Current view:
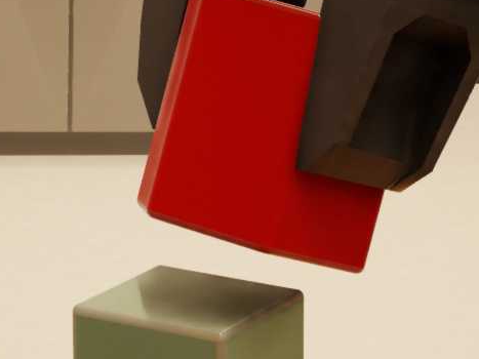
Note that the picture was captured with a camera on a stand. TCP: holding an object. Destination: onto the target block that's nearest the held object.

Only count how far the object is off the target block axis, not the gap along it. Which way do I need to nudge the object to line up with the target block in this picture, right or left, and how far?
Left, 9 mm

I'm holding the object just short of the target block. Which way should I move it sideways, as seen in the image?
Left.

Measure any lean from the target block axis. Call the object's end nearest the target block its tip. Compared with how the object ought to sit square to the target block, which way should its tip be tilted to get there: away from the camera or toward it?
Away from the camera

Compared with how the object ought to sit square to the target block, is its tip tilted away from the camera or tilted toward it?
Toward it

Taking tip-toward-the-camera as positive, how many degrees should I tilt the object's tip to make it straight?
-12 degrees

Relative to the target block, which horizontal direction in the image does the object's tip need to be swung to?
Right

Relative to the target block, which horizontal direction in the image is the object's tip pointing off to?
Left
